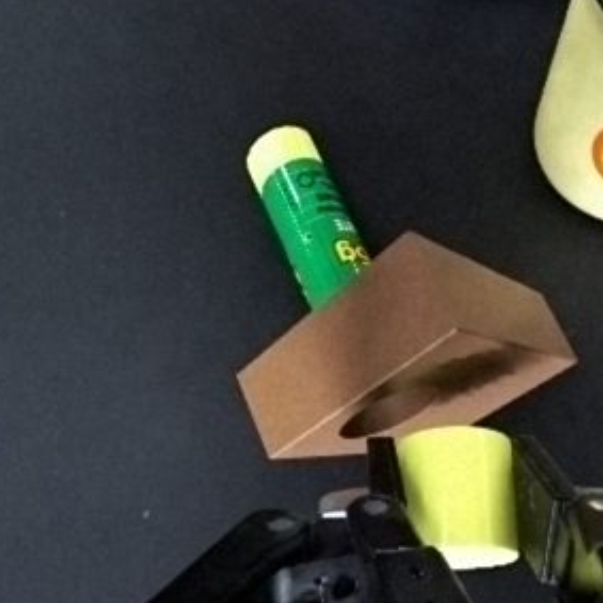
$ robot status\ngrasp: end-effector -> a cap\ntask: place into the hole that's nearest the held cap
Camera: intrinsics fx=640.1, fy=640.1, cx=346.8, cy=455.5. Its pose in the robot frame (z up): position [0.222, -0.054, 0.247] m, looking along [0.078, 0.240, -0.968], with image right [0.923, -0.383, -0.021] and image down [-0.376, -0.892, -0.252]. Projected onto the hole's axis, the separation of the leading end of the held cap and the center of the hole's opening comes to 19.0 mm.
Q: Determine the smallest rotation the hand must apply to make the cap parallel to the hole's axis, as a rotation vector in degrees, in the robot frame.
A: [3, 0, 23]
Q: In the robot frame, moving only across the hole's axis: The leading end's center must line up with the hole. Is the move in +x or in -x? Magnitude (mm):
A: 8.9 mm -x
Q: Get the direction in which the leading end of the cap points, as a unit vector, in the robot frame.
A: [0.38, 0.92, -0.06]
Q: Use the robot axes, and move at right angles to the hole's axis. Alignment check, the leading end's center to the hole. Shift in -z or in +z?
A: -z
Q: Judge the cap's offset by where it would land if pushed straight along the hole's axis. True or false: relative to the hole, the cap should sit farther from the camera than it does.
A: True
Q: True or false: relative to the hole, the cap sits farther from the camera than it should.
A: False
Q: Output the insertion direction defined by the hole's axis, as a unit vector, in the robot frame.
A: [0.00, 1.00, 0.00]
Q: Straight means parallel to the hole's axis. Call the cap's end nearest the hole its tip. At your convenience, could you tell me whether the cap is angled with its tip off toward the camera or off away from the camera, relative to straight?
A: Away
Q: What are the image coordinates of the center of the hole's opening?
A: (389, 413)
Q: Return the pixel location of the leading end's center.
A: (451, 446)
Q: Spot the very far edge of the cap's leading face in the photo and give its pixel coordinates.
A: (454, 463)
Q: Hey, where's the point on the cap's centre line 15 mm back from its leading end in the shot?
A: (454, 502)
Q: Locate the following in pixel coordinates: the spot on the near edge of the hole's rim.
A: (380, 399)
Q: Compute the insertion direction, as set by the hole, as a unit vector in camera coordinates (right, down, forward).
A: [-0.38, -0.89, 0.24]
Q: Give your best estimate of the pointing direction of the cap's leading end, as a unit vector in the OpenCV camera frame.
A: [0.00, -0.95, 0.31]
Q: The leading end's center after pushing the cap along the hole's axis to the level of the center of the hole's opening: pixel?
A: (421, 384)
